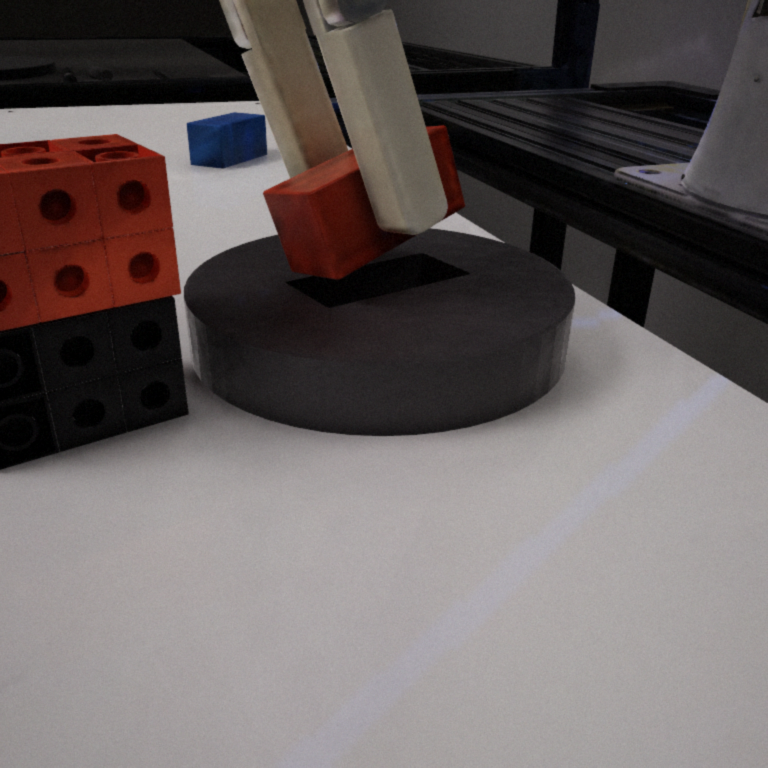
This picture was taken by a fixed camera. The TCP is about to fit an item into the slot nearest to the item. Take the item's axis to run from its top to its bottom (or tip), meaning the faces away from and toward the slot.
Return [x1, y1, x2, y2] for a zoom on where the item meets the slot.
[190, 80, 540, 430]
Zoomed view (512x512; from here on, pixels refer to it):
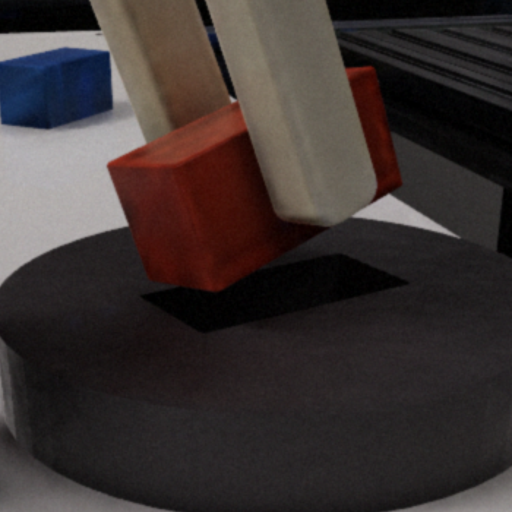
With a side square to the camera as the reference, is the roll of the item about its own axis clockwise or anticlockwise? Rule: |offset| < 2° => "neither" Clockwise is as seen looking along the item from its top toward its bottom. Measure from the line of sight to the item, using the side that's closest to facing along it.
anticlockwise
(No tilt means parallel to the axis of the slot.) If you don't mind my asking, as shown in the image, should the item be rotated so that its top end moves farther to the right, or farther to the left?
Its top end should move 17° farther to the right.
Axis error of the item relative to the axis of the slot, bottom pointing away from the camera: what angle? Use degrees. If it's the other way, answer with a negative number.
1
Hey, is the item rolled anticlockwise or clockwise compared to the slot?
anticlockwise
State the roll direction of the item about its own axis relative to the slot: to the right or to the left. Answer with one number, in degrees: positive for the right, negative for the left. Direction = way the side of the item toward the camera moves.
5
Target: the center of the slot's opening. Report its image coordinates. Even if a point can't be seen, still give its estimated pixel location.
(277, 289)
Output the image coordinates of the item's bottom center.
(278, 233)
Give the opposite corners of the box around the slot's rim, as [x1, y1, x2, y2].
[138, 252, 412, 334]
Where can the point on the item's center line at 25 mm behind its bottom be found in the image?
(247, 131)
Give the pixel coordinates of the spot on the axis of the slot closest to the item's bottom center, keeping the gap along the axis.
(278, 233)
